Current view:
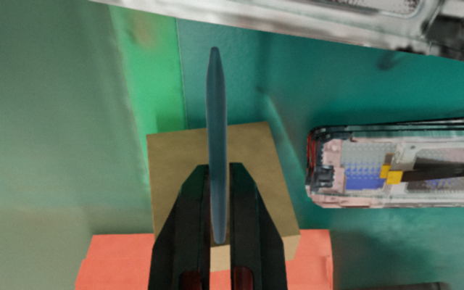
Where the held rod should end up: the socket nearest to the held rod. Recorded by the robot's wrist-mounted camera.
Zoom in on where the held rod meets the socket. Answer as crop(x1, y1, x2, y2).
crop(180, 170, 280, 270)
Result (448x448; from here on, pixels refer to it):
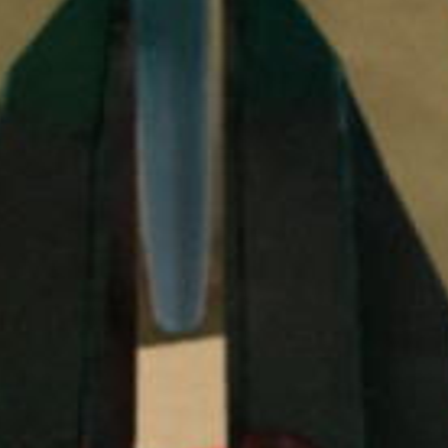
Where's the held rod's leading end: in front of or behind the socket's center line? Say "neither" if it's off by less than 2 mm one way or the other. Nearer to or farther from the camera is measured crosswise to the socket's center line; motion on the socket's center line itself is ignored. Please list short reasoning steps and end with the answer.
Leading end at [178, 315], socket at [179, 272]
Gap along the axis ≈ 2.7 mm
Pushed straight in, it lands at [178, 327]
Its miss has a component of 54.7 px toward the viewer
Scale that way ≈ 8.48 px/mm
Offset = 54.7 / 8.48 = 6.5 mm
So: In front
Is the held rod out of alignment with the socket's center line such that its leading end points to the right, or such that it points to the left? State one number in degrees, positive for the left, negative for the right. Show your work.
Leading end at [178, 315]
50 mm back along its center line: [171, 40]
If it were straight, that would be at [186, 49]
The difference has a component of 15.3 px to the left
At about 11.57 px/mm, that's 15.3 / 11.57 = 1.3 mm
Its back end leans asin(1.3 / 50) = 1° that way, so its leading end points to the right
So: -1
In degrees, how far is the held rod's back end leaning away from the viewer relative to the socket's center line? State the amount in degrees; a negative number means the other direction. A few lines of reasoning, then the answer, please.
Leading end at [178, 315]
50 mm back along its center line: [171, 40]
If it were straight, that would be at [186, 49]
The difference has a component of 9.2 px away from the viewer
At about 9.62 px/mm, that's 9.2 / 9.62 = 1.0 mm
Its back end leans asin(1.0 / 50) = 1° that way, so its leading end points toward the viewer
So: +1
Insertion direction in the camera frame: [-0.03, 0.62, 0.78]
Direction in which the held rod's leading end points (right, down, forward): [-0.01, 0.63, 0.77]
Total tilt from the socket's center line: 2 degrees
